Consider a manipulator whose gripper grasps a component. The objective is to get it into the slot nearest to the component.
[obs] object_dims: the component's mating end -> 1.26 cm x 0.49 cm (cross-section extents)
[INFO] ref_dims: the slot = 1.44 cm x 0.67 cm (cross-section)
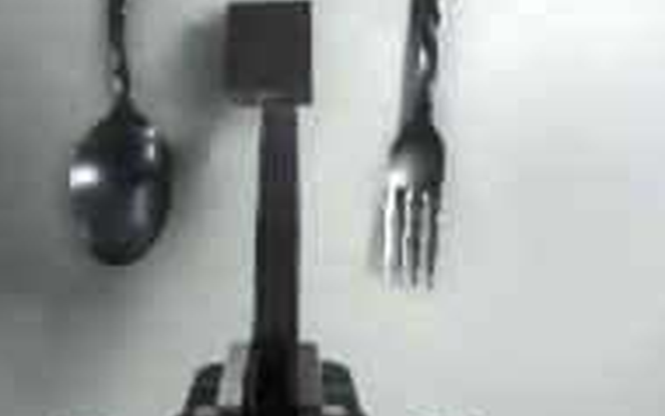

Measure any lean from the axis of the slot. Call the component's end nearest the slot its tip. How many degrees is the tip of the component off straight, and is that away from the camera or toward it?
21°, away from the camera
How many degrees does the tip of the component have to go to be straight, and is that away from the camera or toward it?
21°, toward the camera
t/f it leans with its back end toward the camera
true
